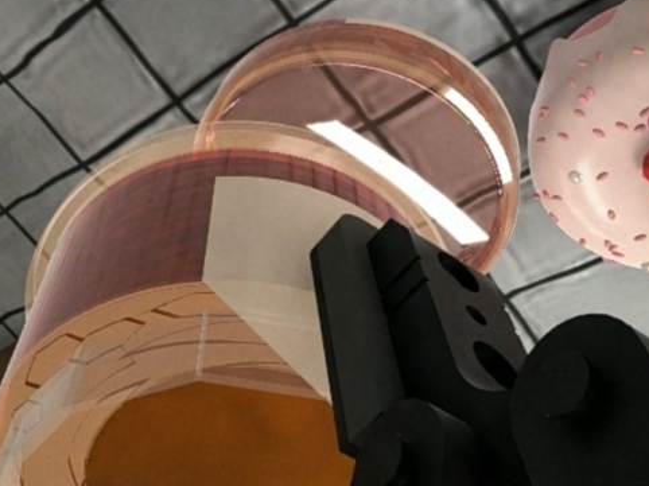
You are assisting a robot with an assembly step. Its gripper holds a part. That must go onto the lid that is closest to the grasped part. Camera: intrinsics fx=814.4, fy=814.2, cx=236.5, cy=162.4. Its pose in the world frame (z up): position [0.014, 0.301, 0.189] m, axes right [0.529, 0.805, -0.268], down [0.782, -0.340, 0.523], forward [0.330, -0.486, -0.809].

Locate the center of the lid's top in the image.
[345, 200]
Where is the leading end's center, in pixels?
[242, 307]
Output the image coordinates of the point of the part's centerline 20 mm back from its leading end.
[238, 374]
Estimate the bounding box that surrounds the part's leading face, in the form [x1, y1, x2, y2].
[37, 116, 452, 458]
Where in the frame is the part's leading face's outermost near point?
[293, 122]
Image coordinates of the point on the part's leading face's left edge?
[38, 259]
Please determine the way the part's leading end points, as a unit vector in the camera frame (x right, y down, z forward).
[0.04, -0.45, 0.89]
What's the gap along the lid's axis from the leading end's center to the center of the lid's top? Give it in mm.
35.1 mm
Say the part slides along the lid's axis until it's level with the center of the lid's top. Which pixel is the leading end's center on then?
[281, 208]
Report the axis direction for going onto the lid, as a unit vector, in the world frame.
[0.00, 0.00, -1.00]
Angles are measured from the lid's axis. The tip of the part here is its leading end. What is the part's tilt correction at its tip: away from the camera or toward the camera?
The tip needs 9° toward the camera.
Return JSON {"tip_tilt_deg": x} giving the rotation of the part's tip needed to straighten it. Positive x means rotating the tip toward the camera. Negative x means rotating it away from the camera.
{"tip_tilt_deg": 9}
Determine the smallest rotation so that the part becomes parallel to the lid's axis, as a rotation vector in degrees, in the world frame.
[14, -2, 0]
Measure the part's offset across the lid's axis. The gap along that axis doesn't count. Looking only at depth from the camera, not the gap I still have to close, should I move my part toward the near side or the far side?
Toward the near side.
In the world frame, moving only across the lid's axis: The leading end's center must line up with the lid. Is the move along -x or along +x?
+x
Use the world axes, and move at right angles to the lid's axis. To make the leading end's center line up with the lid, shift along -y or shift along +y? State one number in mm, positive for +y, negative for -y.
15.2
